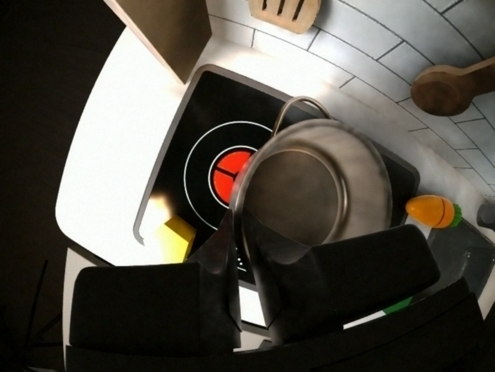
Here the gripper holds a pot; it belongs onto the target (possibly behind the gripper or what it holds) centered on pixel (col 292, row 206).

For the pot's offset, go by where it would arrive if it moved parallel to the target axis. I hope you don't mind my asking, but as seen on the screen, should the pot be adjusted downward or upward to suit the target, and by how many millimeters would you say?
Downward, 4.9 mm
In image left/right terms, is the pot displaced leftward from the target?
Yes
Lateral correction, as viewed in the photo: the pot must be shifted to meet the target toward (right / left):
Right
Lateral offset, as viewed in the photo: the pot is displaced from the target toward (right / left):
Left
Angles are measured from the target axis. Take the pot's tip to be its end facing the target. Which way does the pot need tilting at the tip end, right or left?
Right
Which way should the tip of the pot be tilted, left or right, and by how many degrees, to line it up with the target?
Right, 13.4 degrees
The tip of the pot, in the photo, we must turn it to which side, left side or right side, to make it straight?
right
